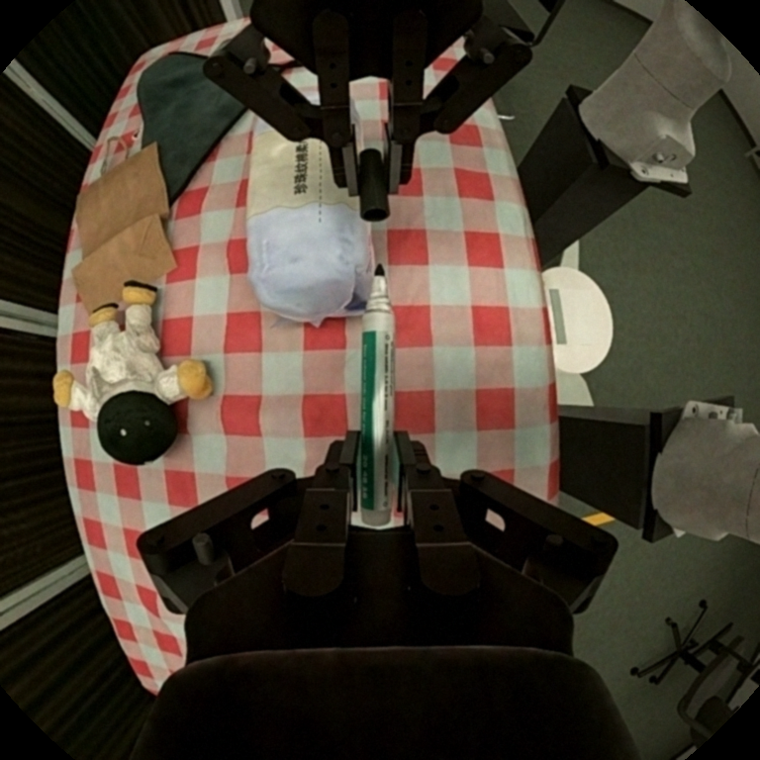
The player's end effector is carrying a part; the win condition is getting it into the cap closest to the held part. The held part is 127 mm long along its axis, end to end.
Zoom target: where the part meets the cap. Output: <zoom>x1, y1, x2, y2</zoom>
<zoom>290, 170, 460, 340</zoom>
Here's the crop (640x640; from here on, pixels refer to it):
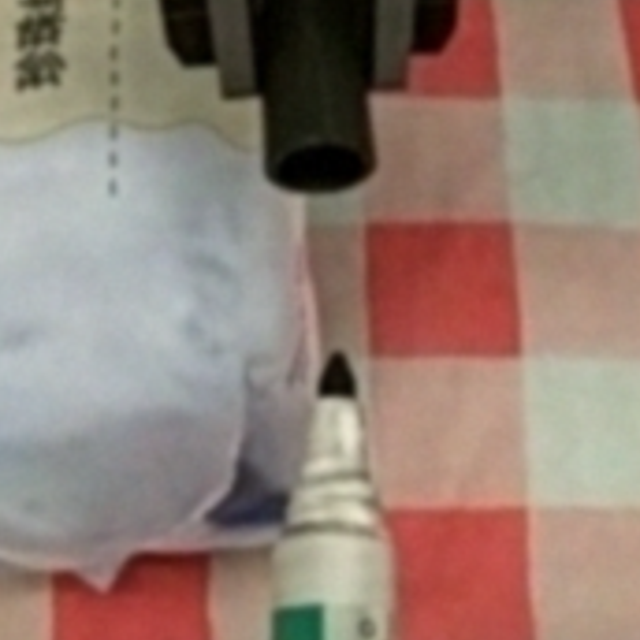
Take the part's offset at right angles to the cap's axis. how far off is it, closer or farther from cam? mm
closer, 3.0 mm
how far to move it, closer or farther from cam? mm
farther, 3.0 mm
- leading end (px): (337, 352)
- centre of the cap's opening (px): (320, 168)
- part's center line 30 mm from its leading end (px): (334, 572)
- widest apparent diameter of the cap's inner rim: 90 px
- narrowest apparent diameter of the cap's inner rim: 43 px
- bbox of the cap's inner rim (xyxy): [275, 146, 365, 189]
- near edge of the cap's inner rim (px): (318, 146)
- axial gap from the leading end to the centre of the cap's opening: 30.3 mm
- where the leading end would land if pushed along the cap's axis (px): (321, 158)
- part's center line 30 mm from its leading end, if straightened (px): (355, 572)
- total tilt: 5°
